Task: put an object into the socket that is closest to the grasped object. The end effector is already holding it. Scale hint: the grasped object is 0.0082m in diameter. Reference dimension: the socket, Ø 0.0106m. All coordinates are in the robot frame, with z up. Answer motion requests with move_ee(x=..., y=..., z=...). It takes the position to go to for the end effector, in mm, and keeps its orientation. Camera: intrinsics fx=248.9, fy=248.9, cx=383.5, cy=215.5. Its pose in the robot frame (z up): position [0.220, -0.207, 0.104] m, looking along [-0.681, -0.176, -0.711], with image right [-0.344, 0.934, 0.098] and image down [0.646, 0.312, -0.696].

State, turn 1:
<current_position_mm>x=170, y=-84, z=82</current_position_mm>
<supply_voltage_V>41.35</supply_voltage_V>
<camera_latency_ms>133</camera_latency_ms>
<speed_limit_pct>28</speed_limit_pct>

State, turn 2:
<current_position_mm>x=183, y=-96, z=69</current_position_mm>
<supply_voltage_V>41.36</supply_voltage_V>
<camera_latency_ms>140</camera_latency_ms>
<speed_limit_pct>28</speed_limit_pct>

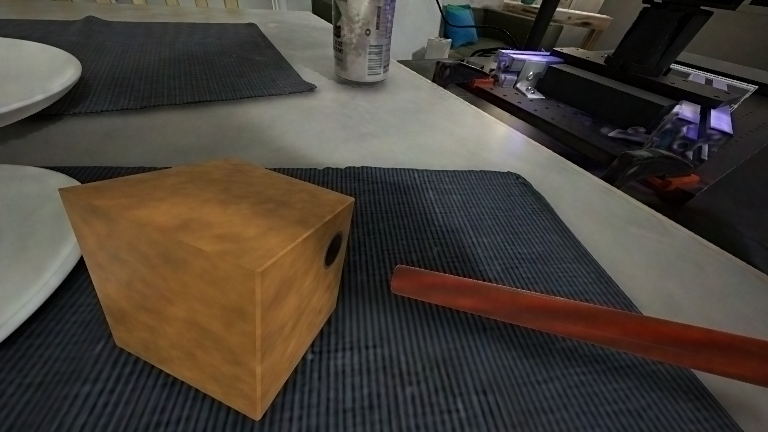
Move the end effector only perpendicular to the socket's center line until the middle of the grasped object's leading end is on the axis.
move_ee(x=181, y=-96, z=68)
